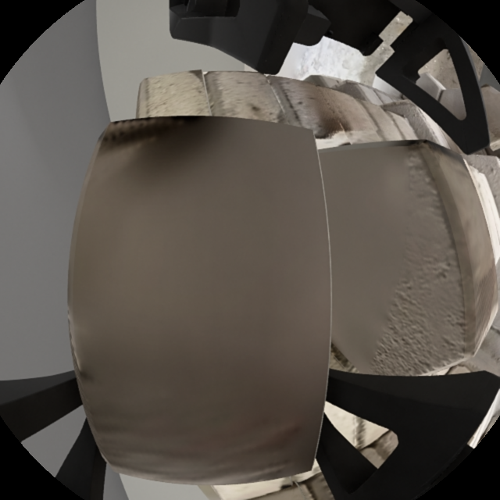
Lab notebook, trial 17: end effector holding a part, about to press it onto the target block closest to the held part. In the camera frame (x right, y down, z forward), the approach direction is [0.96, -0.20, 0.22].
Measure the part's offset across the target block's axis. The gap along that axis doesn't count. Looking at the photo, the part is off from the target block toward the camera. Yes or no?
No
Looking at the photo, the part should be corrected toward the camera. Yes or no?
Yes
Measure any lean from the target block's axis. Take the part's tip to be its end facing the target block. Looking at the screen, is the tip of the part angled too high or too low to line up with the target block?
Too low
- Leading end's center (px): (257, 297)
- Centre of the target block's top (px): (347, 274)
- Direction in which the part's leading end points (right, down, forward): [0.99, 0.03, 0.17]
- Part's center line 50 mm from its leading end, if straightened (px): (188, 313)
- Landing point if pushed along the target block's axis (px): (341, 273)
